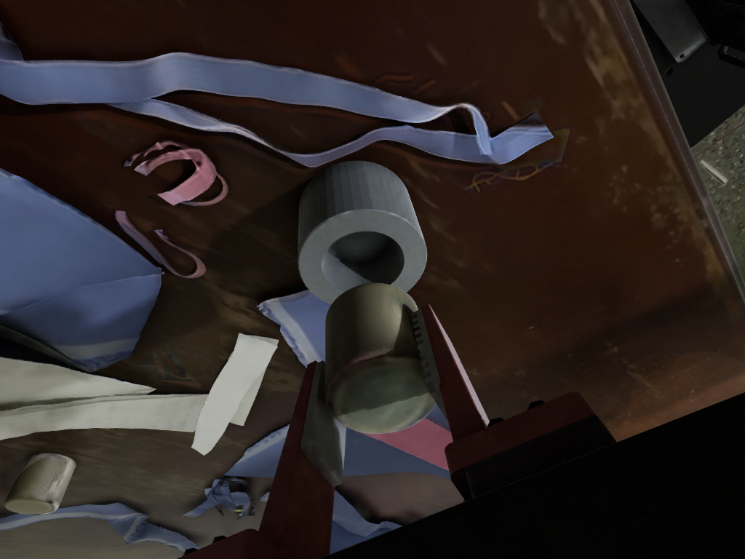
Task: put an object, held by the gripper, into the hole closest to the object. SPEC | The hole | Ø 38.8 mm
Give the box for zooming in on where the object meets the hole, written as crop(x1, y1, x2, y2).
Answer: crop(220, 210, 490, 480)
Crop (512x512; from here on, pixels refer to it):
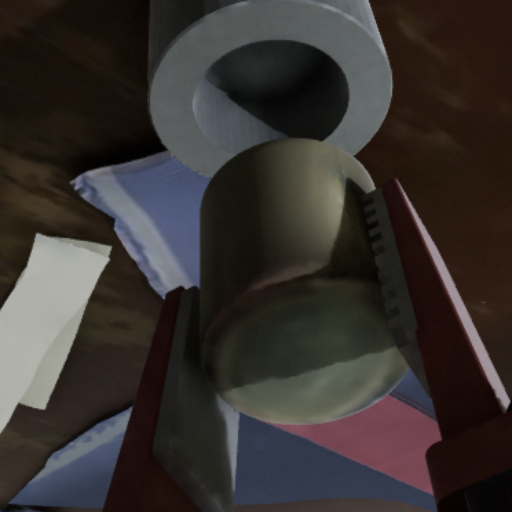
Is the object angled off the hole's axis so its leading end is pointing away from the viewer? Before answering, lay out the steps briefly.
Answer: If it were straight, the object would be seen about 49° from end-on
It's seen about 38° from end-on
Its back end leans 49 - 38 = 11° toward the viewer, so its leading end points away from the viewer
=> yes
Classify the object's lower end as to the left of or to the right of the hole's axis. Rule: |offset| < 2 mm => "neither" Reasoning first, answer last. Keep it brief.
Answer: Leading end at (288, 208), hole at (272, 103)
Gap along the axis ≈ 34.2 mm
Pushed straight in, it lands at (272, 105)
Its miss has a component of 0.6 px to the right
Scale that way ≈ 4.03 px/mm
Offset = 0.6 / 4.03 = 0.1 mm
=> neither
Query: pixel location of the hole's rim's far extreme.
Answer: (280, 158)
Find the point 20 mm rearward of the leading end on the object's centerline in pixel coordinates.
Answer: (298, 272)
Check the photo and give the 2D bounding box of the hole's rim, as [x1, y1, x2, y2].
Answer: [193, 39, 349, 159]
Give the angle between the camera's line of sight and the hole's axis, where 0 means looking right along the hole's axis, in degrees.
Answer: 41
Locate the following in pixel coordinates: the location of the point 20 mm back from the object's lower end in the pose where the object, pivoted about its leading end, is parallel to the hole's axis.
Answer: (300, 285)
